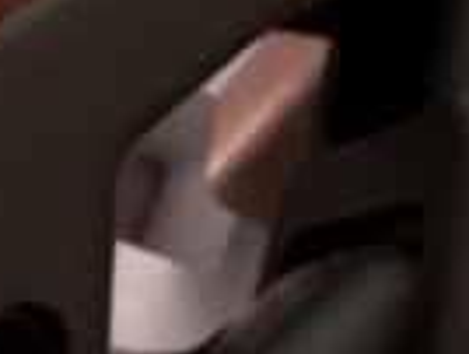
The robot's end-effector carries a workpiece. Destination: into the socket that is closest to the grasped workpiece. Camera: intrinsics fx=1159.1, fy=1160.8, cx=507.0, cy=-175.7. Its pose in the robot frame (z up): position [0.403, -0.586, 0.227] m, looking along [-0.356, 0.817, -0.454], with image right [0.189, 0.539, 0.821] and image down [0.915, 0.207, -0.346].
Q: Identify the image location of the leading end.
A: (279, 167)
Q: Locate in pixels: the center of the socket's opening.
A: (172, 165)
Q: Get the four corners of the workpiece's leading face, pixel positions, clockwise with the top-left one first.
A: (221, 78), (344, 140), (341, 263), (202, 200)
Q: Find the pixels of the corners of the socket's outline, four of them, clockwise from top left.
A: (129, 57), (266, 118), (216, 277), (63, 220)
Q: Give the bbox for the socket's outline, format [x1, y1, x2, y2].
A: [63, 57, 266, 277]
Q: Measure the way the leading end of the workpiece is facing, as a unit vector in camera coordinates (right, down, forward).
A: [-0.64, 0.69, 0.32]
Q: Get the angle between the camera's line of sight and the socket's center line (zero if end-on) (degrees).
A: 26°
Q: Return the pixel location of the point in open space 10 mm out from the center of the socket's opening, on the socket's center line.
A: (201, 152)
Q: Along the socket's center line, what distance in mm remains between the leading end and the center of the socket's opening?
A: 9.0 mm
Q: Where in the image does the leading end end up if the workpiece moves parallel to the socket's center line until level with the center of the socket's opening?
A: (252, 178)
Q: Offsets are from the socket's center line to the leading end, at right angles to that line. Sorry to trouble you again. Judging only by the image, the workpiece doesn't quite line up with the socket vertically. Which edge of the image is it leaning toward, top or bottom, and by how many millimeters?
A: Bottom, 6.6 mm
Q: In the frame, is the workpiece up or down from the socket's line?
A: It's down from the line in the frame.
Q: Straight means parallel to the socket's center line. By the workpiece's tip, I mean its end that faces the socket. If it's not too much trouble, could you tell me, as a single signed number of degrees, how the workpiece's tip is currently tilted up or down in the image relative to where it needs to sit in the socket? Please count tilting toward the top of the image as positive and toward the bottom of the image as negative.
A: -19°
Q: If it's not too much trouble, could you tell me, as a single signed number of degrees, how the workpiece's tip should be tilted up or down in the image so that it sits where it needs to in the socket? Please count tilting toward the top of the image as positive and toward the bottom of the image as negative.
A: +19°
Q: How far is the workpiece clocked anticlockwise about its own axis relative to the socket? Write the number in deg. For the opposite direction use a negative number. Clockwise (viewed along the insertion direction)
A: -2
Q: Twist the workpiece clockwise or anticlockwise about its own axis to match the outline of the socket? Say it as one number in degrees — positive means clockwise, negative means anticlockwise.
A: -2
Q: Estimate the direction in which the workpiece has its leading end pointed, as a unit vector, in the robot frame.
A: [0.40, 0.06, -0.92]
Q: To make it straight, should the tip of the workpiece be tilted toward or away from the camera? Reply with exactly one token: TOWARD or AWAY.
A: AWAY
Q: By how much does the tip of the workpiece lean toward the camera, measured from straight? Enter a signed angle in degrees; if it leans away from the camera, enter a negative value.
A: 20°
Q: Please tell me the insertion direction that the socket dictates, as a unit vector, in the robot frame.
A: [0.00, 0.30, -0.95]
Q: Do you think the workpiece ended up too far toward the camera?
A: No
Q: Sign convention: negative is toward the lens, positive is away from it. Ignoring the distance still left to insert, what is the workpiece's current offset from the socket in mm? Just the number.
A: 11.8
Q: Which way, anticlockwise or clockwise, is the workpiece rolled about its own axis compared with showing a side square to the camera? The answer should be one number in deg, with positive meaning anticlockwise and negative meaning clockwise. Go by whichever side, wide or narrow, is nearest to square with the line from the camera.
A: +29
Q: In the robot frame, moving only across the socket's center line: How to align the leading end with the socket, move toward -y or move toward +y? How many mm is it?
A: -y, 12.5 mm
